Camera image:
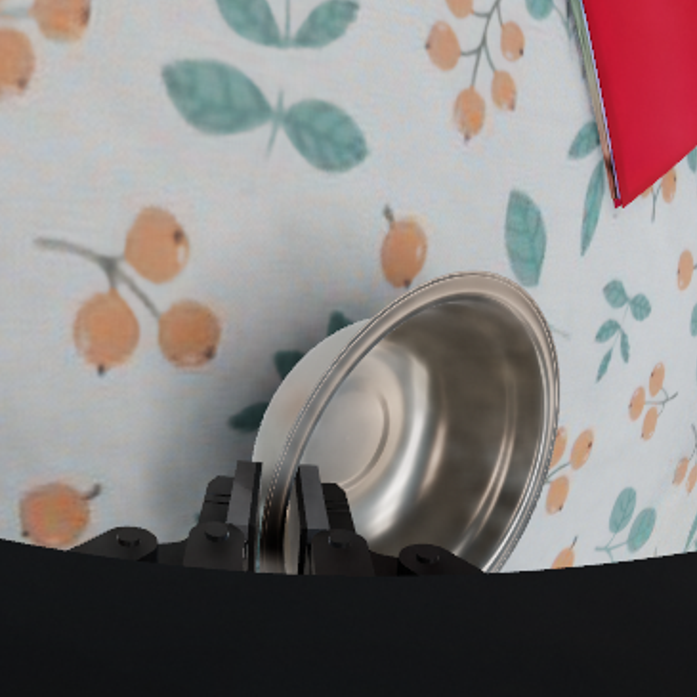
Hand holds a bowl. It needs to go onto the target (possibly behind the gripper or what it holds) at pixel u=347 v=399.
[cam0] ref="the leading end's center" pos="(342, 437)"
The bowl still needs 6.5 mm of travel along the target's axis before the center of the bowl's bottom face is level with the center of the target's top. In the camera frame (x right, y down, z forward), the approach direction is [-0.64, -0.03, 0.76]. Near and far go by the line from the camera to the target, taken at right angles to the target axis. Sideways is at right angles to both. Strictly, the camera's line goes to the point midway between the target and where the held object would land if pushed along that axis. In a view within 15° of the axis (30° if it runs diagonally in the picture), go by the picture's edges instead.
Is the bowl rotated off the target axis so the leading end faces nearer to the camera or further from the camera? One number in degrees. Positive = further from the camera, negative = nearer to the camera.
-6.1
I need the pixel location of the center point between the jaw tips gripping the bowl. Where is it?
(275, 504)
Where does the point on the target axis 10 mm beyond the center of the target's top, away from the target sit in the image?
(365, 407)
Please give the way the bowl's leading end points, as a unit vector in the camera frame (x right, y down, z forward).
[-0.71, -0.08, 0.70]
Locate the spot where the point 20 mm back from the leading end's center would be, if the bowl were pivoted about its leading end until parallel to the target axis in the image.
(379, 456)
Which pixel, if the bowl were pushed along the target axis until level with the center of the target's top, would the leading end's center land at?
(331, 431)
